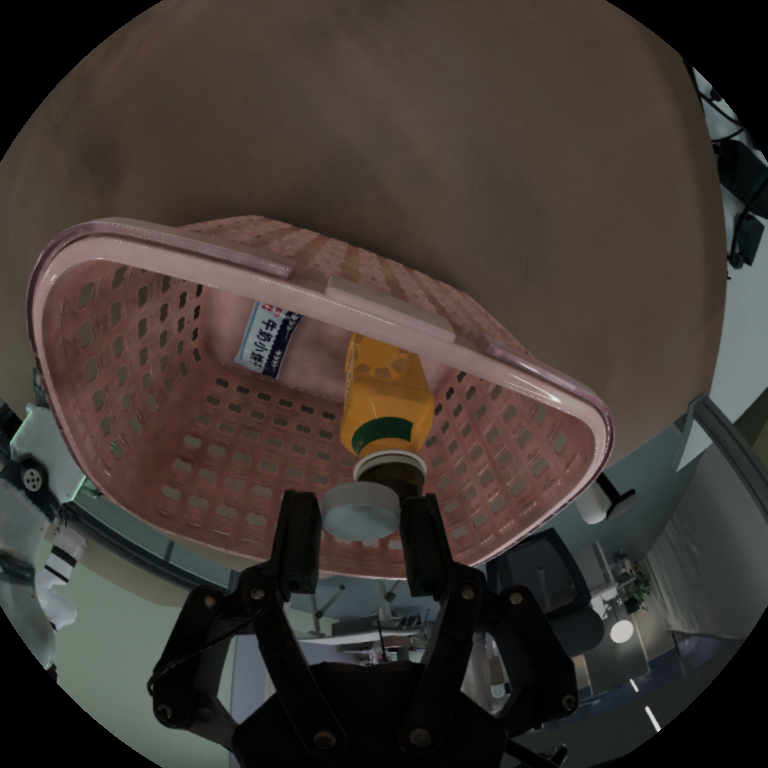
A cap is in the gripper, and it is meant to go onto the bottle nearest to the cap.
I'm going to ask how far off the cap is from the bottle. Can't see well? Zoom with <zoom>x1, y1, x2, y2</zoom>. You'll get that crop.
<zoom>270, 400, 500, 630</zoom>
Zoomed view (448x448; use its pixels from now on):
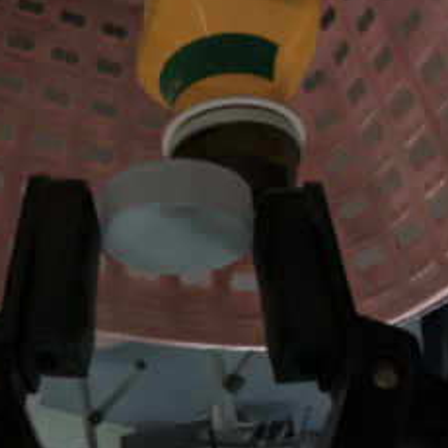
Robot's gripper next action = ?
Shift the cap 16.6 mm to the right and 8.1 mm further from the camera. Then guide it straight on.
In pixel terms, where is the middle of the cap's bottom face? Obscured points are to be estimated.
(176, 201)
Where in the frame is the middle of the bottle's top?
(238, 187)
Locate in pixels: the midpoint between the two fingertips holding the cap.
(175, 201)
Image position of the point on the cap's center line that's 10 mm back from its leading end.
(177, 234)
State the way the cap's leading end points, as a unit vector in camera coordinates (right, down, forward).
[-0.07, -0.58, 0.81]
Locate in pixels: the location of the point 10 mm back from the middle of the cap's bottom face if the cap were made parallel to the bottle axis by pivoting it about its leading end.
(176, 235)
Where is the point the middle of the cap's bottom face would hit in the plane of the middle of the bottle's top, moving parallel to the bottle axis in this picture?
(176, 174)
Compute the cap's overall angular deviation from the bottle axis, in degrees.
1 degree
